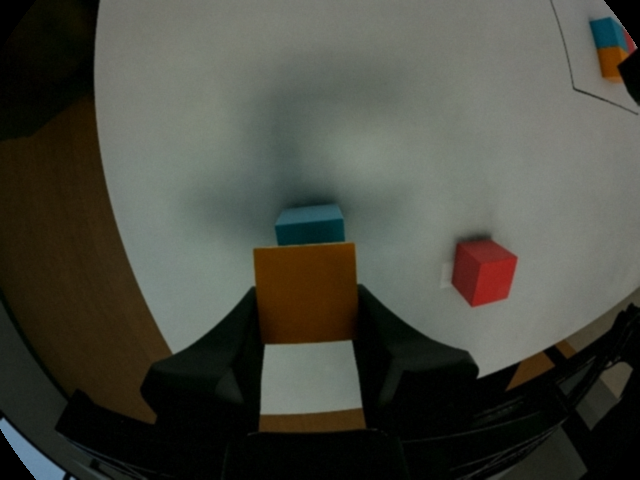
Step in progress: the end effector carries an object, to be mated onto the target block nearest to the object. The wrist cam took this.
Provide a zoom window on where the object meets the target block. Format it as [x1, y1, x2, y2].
[240, 190, 430, 380]
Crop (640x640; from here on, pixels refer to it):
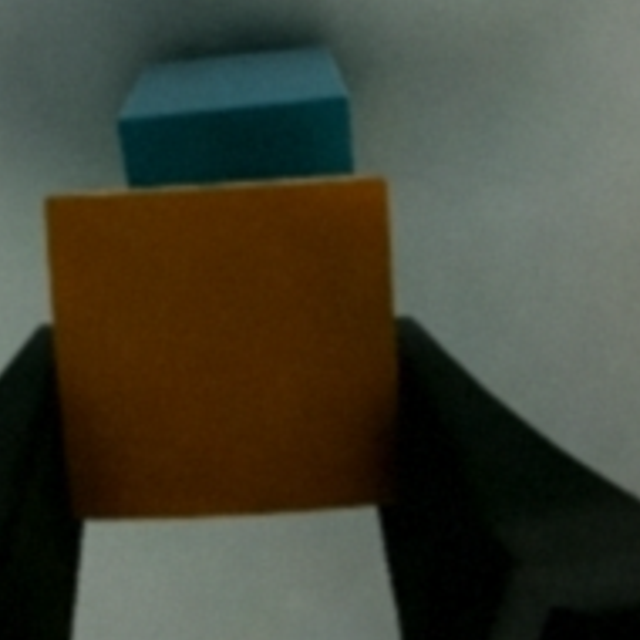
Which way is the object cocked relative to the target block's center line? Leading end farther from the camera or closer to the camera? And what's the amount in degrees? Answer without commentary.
21° farther
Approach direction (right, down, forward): [-0.03, -0.35, 0.93]
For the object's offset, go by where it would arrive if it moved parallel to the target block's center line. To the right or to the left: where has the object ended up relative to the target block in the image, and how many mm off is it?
To the left, 2.3 mm
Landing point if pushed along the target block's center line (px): (231, 251)
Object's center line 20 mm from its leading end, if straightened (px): (228, 377)
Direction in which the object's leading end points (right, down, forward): [-0.03, 0.01, 1.00]
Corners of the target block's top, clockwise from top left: (114, 120), (350, 94), (364, 301), (150, 322)
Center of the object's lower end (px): (230, 306)
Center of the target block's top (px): (244, 215)
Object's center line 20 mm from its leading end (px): (227, 328)
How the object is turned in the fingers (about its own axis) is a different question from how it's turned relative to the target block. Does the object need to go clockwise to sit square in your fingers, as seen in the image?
Yes
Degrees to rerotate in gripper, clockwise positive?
+3°
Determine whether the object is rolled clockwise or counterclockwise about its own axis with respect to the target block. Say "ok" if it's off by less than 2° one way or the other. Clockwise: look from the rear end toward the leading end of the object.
Clockwise
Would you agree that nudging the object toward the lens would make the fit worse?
No
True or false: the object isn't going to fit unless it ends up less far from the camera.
True
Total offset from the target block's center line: 7.7 mm
